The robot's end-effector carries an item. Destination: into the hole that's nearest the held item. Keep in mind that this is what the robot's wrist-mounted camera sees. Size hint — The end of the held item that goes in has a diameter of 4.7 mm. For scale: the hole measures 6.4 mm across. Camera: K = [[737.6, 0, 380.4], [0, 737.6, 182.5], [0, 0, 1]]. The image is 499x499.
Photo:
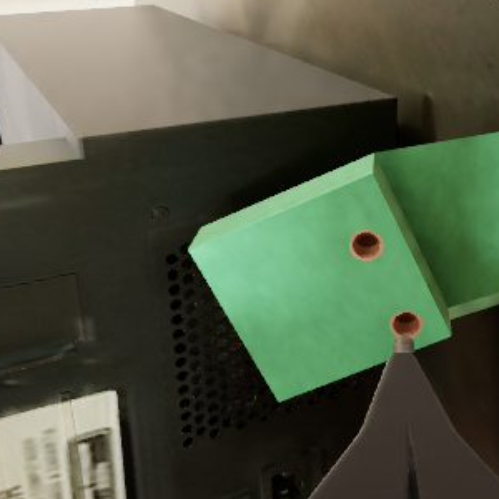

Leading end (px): (403, 342)
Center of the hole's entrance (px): (406, 324)
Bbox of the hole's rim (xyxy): [393, 313, 419, 336]
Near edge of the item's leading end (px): (403, 334)
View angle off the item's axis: 41°
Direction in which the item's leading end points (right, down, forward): [0.00, -0.48, 0.87]
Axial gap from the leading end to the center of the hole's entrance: 17 mm
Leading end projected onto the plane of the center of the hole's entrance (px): (402, 303)
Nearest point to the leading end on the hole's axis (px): (408, 365)
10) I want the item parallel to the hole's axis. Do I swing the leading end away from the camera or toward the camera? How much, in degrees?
Hard to tell from this view: somewhere between 5° toward and 33° away. I'd look again from closer, or from another side.
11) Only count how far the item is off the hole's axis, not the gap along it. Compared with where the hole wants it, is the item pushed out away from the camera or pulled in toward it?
Pulled in
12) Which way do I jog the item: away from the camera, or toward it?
away
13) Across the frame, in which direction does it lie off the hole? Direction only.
left
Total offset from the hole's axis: 6 mm
